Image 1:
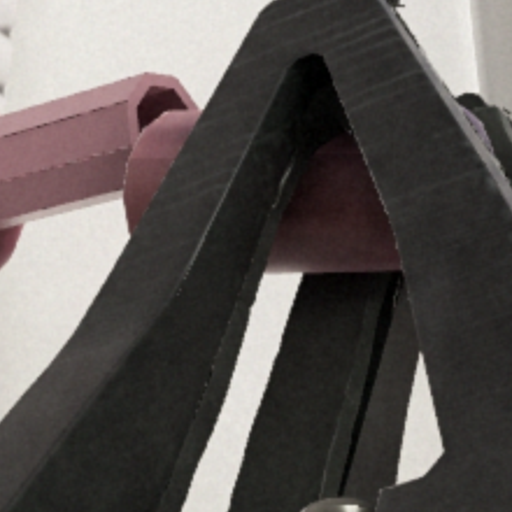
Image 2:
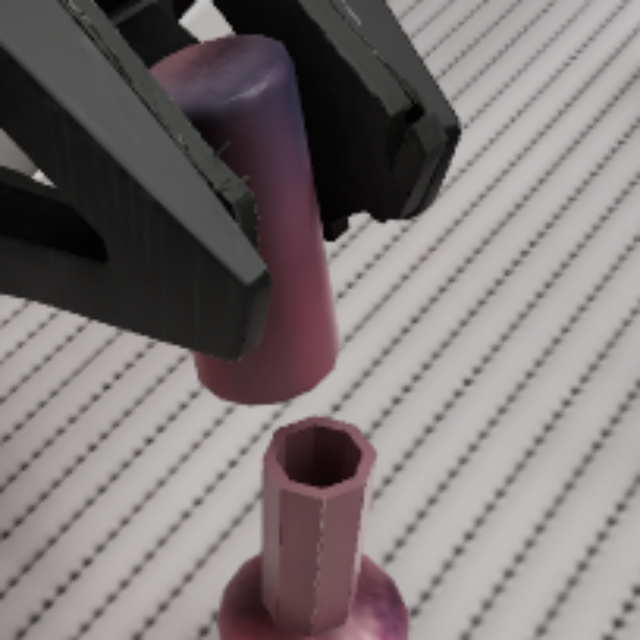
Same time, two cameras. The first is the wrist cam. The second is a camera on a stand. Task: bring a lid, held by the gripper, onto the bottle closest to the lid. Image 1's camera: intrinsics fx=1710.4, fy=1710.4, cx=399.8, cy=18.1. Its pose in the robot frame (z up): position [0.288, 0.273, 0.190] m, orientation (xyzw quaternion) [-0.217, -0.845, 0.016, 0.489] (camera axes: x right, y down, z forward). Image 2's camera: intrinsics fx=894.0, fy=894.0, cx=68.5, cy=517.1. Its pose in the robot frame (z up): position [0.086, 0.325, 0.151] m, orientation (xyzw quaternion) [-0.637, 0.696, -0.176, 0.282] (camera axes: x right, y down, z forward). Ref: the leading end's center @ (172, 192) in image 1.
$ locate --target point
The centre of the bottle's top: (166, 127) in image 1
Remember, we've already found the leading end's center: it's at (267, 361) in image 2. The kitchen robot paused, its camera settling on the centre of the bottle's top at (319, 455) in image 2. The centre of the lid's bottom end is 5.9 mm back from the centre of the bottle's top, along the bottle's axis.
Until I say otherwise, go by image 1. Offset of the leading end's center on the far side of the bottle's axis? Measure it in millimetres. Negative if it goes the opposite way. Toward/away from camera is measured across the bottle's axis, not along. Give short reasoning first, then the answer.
Image 1: leading end at (172, 192), bottle at (166, 127)
Image 2: leading end at (267, 361), bottle at (319, 455)
Let g be the gap along the axis, d the offset away from image 1's camera, and s the offset downward in image 1
s ≈ 6.7 mm
In image 1 it looks -1.1 mm out along the axis: 0.77 g + 0.64 d - 0.02 s = -1.1
In image 2 it looks 10.4 mm out along the axis: 0.66 g - 0.75 d + 0.02 s = 10.4
Solving: g = 5.8 mm, d = -8.5 mm
Final answer: -8.5
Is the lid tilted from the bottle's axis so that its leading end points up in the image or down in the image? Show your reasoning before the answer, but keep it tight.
Leading end at (172, 192)
20 mm back along its center line: (337, 188)
If it were straight, that would be at (333, 152)
The difference has a component of 35.3 px down in the image
At about 10.76 px/mm, that's 35.3 / 10.76 = 3.3 mm
Its tail end leans asin(3.3 / 20) = 9° that way, so its leading end points up in the image
Final answer: up
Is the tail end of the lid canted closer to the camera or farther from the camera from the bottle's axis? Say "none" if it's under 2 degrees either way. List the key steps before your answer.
If it were straight, the lid would be seen about 50° from end-on
It's seen about 49° from end-on
Its tail end leans 50 - 49 = 1° closer to the camera, so its leading end points farther from the camera
Final answer: none
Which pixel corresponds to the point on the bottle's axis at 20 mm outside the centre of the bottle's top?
(316, 85)
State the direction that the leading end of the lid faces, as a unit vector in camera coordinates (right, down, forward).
[-0.84, 0.07, 0.54]
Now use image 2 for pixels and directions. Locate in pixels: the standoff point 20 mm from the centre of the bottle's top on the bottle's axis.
(329, 316)
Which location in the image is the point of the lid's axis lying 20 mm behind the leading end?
(234, 207)
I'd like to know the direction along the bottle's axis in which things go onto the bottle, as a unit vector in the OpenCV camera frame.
[0.17, 0.60, 0.78]
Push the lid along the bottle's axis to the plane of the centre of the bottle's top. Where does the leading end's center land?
(267, 397)
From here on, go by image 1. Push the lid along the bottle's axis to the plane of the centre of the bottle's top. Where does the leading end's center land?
(129, 203)
